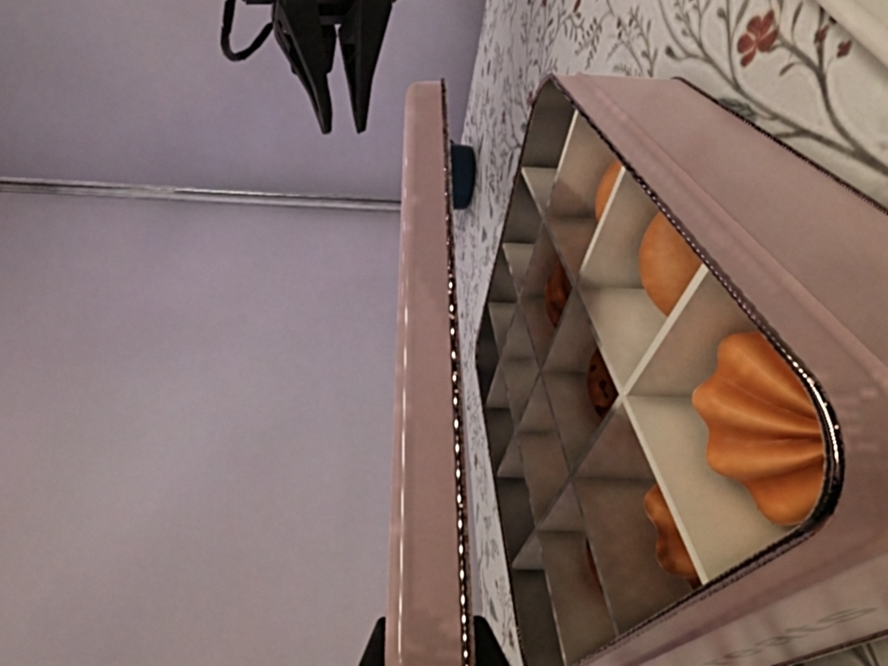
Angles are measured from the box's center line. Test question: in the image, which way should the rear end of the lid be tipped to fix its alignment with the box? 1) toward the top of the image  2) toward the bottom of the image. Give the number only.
1
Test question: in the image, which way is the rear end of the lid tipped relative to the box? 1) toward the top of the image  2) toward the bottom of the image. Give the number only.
2
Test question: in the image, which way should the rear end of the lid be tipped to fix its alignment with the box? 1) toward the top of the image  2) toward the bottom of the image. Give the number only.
1
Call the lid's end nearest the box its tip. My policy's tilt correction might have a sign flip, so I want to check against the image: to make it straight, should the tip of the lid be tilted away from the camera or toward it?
The tip should be tilted away from the camera.
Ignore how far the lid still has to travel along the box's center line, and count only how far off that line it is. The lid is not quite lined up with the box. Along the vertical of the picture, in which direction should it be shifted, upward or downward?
Upward
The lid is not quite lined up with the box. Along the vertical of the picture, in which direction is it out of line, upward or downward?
Downward
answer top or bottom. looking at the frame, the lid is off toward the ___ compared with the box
bottom
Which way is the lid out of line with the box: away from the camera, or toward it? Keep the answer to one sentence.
It is out of line away from the camera.
